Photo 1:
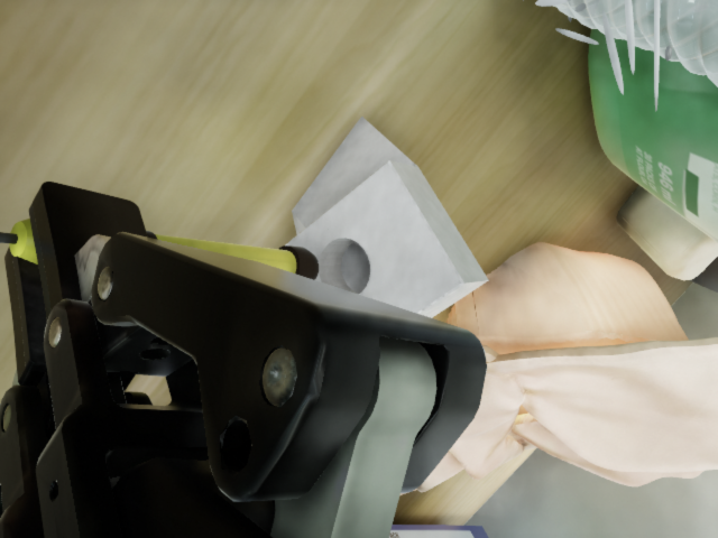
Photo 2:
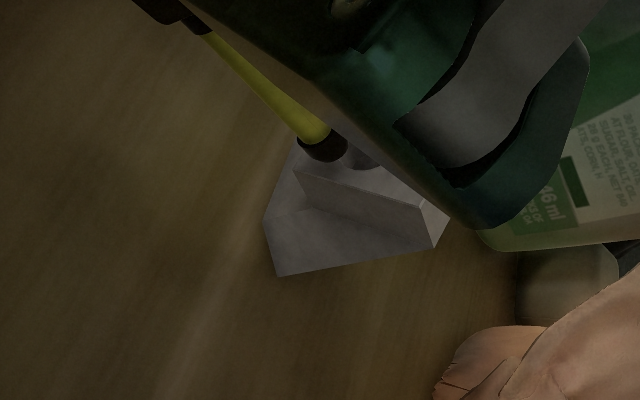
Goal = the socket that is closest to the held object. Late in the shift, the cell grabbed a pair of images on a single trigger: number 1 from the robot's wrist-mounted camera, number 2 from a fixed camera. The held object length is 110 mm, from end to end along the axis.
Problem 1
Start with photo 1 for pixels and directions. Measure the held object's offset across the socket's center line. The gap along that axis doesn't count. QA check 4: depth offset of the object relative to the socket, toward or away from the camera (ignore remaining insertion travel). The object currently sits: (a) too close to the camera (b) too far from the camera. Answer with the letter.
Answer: b
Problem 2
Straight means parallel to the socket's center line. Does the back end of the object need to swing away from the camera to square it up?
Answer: No
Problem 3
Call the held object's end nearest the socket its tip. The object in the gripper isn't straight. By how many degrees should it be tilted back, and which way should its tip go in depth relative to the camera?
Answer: 8°, tip away from the camera
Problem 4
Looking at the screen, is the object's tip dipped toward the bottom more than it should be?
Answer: Yes
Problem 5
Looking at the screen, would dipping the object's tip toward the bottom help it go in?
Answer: No
